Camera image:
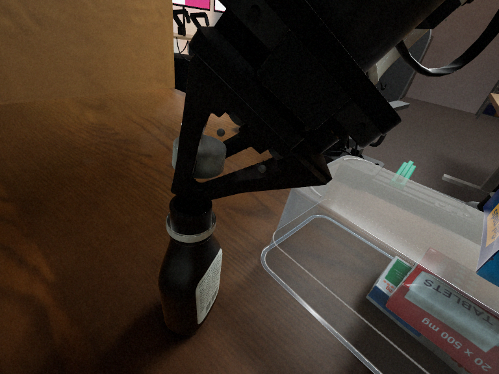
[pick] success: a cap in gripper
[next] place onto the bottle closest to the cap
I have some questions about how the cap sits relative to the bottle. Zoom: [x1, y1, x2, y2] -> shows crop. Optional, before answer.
[120, 120, 240, 240]
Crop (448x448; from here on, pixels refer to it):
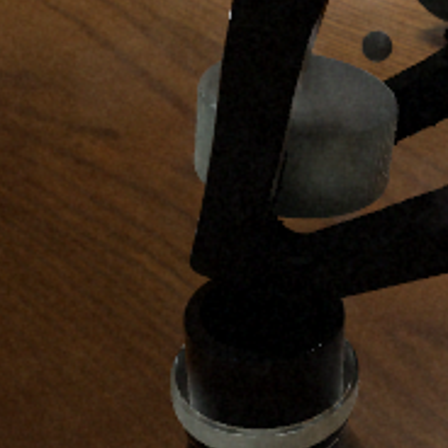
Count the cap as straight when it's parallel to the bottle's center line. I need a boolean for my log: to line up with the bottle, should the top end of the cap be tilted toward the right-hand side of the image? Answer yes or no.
no
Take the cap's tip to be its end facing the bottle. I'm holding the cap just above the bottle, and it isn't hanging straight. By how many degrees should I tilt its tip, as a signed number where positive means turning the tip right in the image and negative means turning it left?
4°
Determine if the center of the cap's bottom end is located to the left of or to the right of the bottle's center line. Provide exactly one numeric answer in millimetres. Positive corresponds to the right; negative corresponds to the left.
5
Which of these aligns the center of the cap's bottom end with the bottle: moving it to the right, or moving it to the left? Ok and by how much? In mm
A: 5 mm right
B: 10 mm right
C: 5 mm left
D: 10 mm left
C
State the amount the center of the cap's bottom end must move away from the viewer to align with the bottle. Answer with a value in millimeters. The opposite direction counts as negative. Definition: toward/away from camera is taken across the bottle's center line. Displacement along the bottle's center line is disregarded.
-16
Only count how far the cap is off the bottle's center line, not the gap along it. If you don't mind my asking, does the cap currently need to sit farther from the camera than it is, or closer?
closer
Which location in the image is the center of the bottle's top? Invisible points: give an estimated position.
(265,309)
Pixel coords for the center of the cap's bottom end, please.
(294,166)
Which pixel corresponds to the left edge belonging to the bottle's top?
(181,311)
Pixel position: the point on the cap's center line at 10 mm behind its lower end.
(299,111)
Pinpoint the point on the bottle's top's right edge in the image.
(346,307)
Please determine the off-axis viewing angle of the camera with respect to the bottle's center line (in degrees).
51°
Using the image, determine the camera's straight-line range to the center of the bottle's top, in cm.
14.3 cm
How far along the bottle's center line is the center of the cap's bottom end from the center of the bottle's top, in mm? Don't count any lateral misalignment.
17 mm
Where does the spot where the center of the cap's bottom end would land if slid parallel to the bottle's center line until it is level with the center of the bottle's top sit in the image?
(294,251)
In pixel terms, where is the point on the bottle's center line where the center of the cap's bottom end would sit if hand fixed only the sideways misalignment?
(263,220)
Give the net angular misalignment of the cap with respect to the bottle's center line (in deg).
4°
